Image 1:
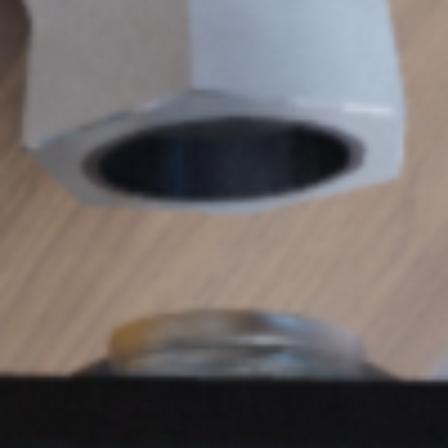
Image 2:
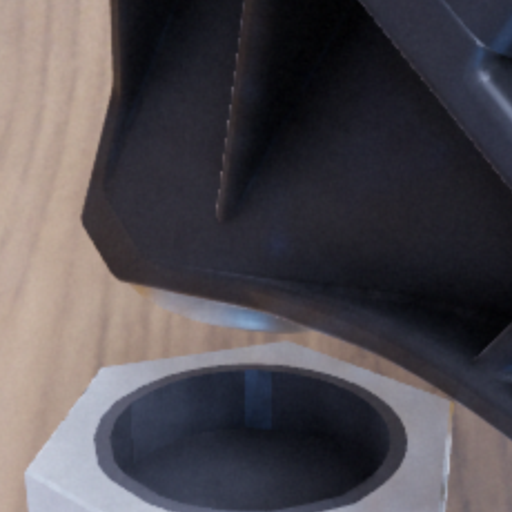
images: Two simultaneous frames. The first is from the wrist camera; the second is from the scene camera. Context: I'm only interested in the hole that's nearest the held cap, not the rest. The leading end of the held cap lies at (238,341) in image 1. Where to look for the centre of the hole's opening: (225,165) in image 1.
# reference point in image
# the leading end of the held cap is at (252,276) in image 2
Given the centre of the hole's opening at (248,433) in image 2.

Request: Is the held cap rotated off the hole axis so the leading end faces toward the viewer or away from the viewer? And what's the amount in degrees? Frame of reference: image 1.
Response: 5 deg away

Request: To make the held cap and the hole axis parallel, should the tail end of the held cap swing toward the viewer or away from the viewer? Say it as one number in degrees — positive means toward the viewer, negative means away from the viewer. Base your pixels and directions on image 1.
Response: -5

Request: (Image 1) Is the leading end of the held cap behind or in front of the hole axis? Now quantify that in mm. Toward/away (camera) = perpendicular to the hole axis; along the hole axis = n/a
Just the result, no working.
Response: 1.9 mm in front

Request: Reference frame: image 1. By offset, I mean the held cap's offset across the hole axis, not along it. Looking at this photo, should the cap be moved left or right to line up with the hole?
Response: It should be moved left.

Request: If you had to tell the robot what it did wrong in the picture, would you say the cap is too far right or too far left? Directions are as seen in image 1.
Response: I'd say it's too far right.

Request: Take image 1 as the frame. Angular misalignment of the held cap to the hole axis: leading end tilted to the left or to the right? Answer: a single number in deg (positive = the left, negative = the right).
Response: -4
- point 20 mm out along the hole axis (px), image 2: (248,320)
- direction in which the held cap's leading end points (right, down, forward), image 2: [-0.08, 0.90, 0.44]
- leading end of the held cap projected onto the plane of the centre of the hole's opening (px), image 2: (253,439)
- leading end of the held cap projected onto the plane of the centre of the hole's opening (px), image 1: (229,162)

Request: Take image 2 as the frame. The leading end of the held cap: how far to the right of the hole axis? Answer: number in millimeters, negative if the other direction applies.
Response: 0.7

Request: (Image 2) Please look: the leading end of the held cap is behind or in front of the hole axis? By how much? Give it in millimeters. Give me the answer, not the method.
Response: 1.9 mm in front

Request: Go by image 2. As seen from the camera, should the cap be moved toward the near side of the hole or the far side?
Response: far
